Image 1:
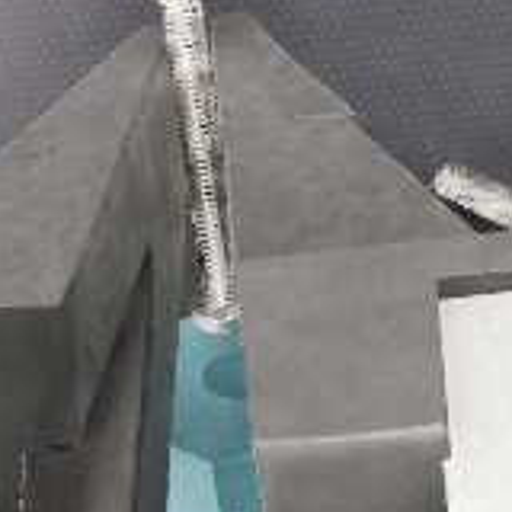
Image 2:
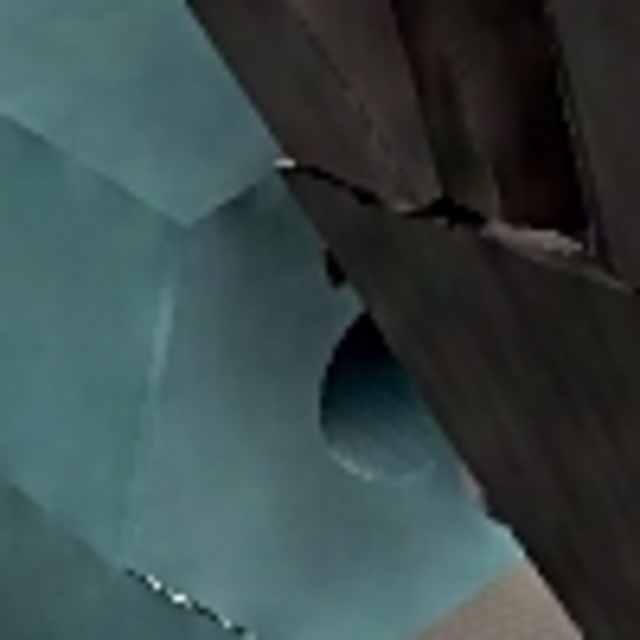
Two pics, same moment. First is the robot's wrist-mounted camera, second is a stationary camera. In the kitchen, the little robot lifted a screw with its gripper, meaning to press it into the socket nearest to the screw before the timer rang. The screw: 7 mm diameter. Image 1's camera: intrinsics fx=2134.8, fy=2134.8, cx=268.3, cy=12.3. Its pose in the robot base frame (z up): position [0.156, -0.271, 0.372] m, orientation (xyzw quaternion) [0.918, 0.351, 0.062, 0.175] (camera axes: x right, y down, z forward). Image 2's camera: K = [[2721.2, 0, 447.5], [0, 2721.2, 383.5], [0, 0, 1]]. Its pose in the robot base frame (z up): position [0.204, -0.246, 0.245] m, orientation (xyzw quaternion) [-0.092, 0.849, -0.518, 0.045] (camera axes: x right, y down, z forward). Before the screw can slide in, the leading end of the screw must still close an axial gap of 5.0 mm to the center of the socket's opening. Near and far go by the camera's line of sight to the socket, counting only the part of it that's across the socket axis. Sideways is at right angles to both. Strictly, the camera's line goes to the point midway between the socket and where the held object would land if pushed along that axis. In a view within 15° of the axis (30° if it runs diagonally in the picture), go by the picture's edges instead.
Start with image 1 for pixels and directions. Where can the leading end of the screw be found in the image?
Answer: (228, 323)
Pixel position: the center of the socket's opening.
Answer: (251, 371)
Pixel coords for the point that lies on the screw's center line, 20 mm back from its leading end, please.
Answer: (201, 147)
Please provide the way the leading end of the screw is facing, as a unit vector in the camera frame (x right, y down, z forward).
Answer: [0.12, 0.90, 0.41]
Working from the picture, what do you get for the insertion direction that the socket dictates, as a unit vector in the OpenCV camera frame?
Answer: [0.13, 0.92, 0.36]
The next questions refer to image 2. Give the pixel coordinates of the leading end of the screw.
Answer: (503, 437)
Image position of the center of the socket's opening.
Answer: (408, 379)
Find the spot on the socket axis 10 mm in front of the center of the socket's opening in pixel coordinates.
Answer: (544, 465)
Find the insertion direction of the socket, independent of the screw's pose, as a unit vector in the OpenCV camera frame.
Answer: [-0.61, -0.38, 0.70]
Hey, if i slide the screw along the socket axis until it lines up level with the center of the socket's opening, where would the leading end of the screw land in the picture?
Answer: (436, 395)
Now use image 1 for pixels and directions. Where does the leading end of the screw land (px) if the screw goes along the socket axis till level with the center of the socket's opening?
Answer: (235, 366)
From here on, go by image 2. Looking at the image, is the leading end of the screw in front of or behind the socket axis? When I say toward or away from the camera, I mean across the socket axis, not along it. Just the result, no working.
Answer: behind
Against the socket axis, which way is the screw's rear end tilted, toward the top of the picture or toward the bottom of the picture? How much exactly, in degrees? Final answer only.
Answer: up, 2°
